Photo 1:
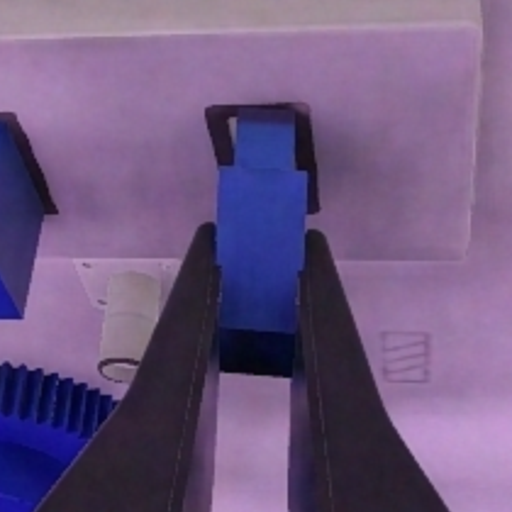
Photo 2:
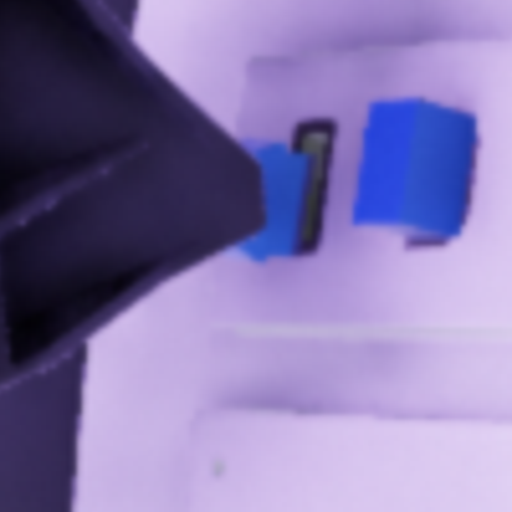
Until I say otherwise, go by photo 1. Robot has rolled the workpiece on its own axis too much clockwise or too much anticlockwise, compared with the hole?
clockwise

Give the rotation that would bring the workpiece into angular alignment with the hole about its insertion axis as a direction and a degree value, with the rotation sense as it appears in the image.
anticlockwise 7 deg

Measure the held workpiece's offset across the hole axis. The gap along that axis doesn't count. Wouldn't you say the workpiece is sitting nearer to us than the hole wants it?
Yes

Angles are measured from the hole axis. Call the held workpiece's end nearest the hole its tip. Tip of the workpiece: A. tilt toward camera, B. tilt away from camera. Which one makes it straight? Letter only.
A

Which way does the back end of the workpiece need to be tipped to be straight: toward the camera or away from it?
The back end needs to be tipped away from the camera.
